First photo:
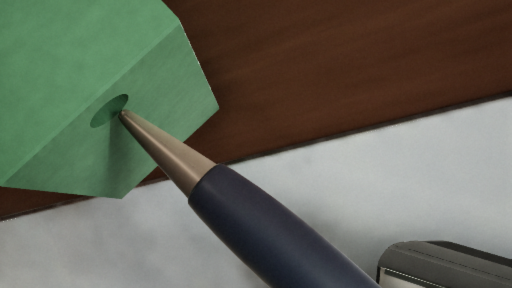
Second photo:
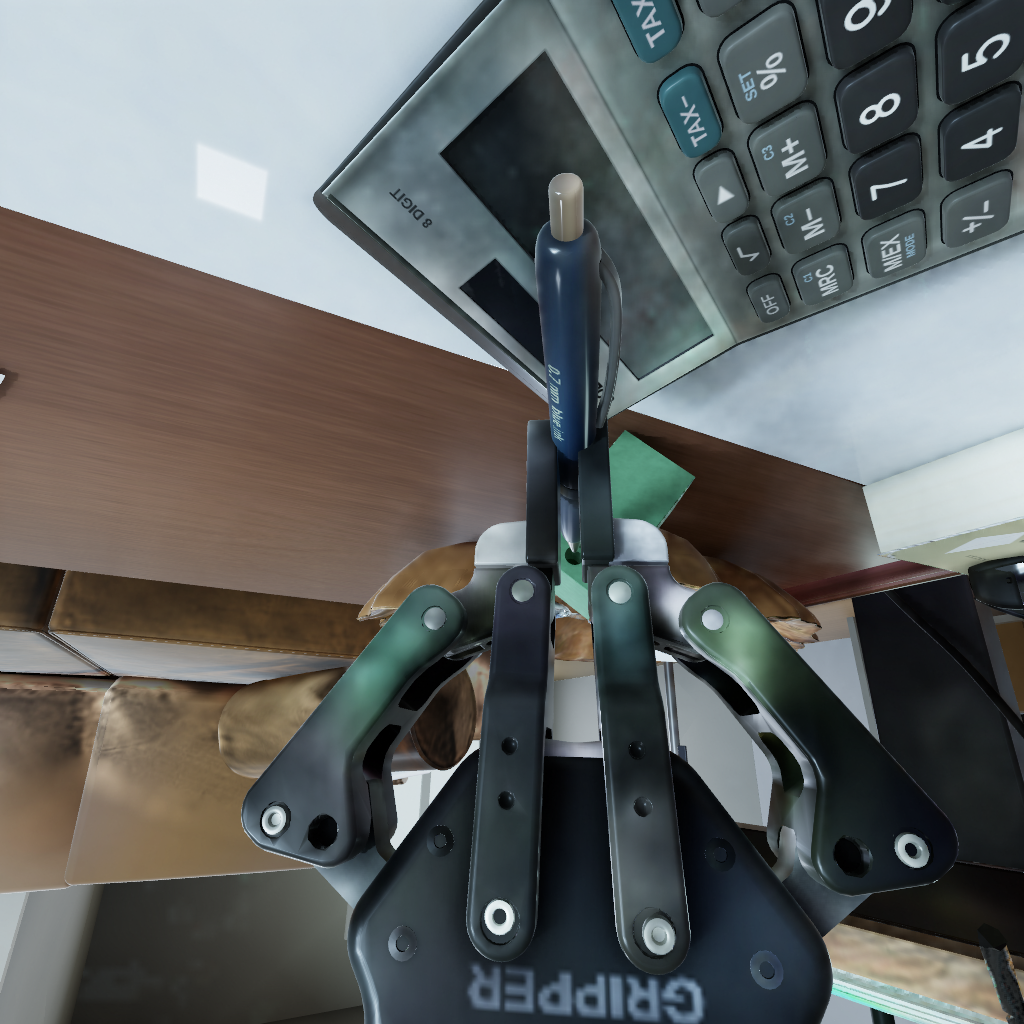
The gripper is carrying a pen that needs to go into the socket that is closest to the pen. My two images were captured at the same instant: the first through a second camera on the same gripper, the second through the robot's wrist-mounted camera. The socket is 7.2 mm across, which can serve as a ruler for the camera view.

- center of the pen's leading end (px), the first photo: (120, 112)
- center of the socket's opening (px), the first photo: (109, 111)
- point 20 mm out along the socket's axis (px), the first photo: (199, 209)
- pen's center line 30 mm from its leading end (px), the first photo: (271, 243)
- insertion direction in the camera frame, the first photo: [-0.69, -0.72, 0.11]
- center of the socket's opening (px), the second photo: (574, 555)
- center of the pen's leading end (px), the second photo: (574, 550)
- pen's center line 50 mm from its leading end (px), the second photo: (574, 489)
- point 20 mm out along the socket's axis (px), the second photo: (580, 537)
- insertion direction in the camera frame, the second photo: [0.00, 0.38, 0.93]
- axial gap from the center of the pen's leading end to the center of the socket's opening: 0.09 cm
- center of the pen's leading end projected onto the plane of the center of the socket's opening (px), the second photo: (574, 551)
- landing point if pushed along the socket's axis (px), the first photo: (116, 107)
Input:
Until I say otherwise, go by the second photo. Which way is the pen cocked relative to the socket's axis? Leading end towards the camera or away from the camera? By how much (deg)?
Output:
towards, 1°
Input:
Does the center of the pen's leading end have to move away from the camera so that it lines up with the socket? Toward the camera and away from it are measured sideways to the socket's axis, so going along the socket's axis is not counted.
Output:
no
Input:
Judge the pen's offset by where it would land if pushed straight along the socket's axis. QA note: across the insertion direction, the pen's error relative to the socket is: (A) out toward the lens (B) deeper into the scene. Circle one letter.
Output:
B
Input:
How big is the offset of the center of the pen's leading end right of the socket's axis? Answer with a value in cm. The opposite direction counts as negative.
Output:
-0.06
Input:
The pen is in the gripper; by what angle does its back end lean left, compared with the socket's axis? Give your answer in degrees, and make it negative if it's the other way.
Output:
6
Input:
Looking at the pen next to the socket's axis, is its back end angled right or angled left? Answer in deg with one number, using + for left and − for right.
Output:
6
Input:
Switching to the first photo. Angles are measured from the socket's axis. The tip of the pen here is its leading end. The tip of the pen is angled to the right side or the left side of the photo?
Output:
It is angled to the left side.
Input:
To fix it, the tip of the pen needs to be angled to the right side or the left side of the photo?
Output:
It needs to be angled to the right side.
